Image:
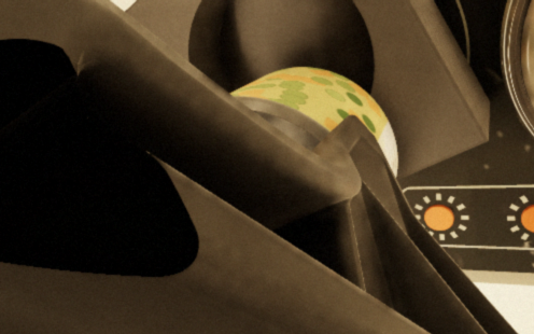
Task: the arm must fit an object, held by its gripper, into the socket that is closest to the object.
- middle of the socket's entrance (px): (275, 66)
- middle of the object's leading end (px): (305, 158)
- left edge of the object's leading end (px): (222, 145)
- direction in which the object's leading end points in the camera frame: [0.34, -0.33, 0.88]
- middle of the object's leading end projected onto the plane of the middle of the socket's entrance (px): (308, 154)
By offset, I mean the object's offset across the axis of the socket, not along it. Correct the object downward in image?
No
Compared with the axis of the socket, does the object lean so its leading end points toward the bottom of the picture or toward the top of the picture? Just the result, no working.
down
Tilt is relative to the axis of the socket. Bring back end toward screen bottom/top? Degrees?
Toward screen bottom, 5°
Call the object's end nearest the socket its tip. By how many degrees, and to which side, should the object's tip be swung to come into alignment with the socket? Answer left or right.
2 degrees, right
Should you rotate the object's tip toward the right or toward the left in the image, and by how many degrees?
Toward the right, 2°
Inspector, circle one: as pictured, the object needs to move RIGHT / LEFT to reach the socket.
Left
